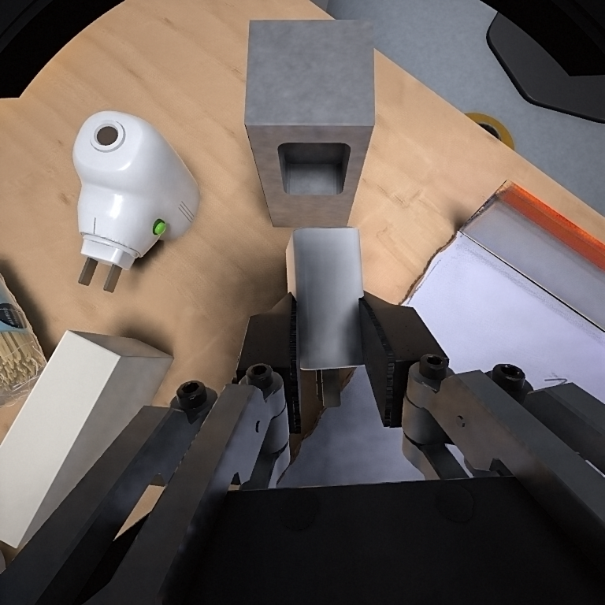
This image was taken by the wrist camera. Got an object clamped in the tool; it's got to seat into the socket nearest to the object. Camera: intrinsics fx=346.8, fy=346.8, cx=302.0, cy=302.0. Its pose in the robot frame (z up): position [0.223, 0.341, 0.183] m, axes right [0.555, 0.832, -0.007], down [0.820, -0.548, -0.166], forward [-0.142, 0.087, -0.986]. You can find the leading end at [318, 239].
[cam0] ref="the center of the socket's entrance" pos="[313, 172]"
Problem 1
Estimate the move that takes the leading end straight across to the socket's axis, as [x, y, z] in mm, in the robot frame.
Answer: [-1.4, -2.0, 2.1]
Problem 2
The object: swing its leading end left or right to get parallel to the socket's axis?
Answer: Right
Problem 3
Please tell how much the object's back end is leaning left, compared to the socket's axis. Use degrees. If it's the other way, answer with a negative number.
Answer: -4.1
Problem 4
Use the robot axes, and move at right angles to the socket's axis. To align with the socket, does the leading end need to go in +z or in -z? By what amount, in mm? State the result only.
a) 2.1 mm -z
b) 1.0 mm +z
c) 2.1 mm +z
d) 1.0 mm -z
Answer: c
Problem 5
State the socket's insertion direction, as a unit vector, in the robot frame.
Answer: [-0.82, 0.57, 0.00]
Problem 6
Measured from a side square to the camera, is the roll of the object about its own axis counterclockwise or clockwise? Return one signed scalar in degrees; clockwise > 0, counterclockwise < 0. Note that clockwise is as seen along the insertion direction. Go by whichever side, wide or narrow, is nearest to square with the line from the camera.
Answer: 10.9
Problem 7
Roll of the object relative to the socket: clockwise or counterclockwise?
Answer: Clockwise
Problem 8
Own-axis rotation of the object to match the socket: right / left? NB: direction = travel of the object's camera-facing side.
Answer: Left
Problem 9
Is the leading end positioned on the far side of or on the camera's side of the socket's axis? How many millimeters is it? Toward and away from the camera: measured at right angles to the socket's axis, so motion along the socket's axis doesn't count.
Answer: 2.1 mm to the far side
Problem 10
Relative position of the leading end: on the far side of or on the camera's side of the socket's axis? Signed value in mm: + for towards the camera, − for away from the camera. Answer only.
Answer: -2.1
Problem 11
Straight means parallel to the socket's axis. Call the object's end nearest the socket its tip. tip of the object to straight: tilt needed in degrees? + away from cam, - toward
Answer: +5.4°
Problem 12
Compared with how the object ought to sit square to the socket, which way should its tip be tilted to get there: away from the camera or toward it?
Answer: Away from the camera
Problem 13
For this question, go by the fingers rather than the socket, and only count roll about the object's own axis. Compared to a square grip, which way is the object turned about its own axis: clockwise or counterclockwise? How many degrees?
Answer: 8.0° clockwise
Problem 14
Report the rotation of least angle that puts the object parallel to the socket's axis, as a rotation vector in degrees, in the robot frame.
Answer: [-3, -4, -4]
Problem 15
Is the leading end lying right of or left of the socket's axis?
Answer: Right
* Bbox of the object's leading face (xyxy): [284, 224, 361, 250]
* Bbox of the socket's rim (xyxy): [276, 142, 352, 195]
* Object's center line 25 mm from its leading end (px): [322, 304]
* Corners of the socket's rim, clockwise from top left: [276, 142], [352, 142], [342, 195], [284, 194]
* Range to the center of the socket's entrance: 14.5 cm
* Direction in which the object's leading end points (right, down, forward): [-0.06, -1.00, 0.08]
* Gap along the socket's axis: 26.6 mm
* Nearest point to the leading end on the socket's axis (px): [312, 237]
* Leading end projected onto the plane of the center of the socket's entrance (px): [319, 175]
